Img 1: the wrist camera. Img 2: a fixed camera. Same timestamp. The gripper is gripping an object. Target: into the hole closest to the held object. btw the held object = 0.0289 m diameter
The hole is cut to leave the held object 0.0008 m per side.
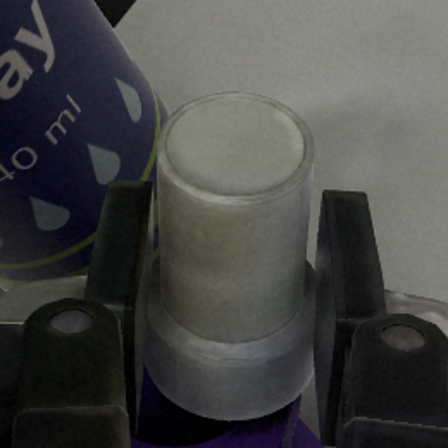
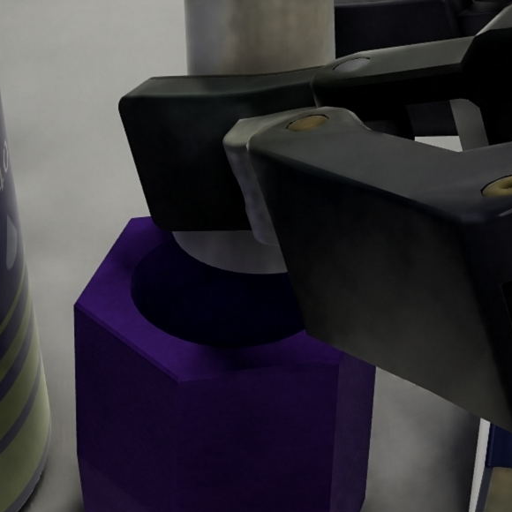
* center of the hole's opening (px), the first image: (174, 366)
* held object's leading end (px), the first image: (230, 347)
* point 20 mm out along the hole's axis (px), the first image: (171, 301)
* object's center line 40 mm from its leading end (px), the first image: (235, 178)
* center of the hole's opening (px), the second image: (230, 286)
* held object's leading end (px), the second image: (266, 223)
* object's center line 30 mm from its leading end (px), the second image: (260, 48)
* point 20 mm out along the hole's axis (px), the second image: (233, 175)
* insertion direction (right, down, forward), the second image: [-0.04, 0.80, 0.60]
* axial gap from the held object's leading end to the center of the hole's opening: 6 mm
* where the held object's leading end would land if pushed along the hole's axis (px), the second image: (264, 257)
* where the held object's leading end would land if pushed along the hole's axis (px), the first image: (229, 367)
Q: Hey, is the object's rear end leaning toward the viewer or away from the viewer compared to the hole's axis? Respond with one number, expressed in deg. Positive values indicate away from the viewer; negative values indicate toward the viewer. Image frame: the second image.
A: +3
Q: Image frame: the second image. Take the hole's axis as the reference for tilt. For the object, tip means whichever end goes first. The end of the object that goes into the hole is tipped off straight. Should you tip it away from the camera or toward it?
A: away
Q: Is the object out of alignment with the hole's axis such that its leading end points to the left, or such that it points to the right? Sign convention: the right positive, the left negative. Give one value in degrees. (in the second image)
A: +4
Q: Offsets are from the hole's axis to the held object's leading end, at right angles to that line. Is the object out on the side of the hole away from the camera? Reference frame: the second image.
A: Yes
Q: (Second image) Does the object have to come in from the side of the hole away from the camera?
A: Yes
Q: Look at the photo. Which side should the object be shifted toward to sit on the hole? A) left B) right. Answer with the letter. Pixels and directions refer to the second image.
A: A
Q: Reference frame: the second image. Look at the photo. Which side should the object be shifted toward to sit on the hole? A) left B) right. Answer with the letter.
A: A
